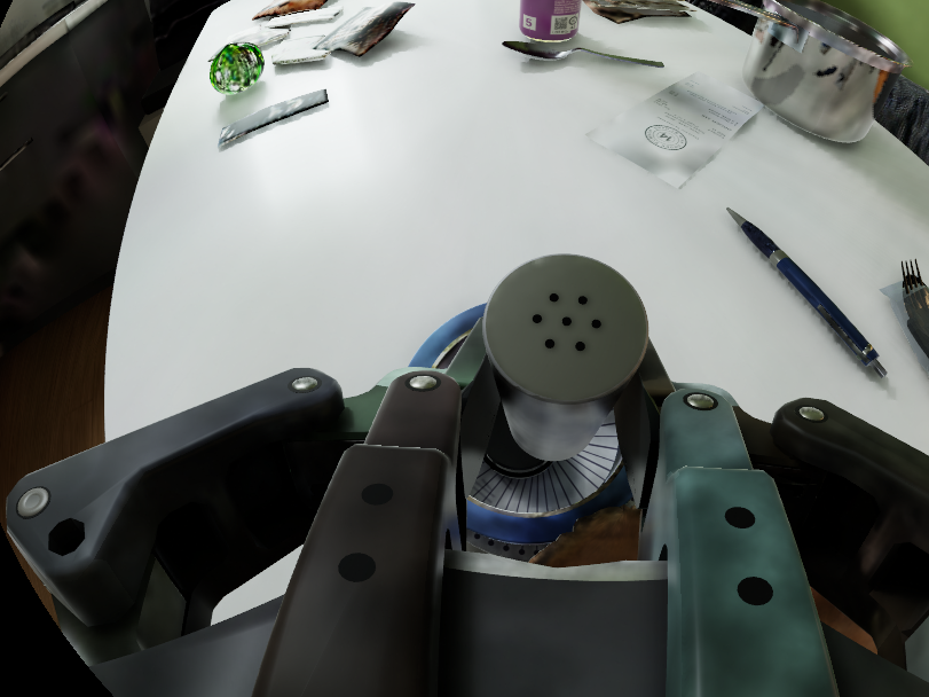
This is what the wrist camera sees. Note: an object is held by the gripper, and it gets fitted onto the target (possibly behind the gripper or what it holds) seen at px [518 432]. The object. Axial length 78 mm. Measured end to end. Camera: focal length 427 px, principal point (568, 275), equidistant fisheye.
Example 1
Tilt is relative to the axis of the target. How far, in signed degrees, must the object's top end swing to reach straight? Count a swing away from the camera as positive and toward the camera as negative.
+4.9°

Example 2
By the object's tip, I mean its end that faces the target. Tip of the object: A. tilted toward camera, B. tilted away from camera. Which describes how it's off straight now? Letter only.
B

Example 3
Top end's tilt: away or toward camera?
toward

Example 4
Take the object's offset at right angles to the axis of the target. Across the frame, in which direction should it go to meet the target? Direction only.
left

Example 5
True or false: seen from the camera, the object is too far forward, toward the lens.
False
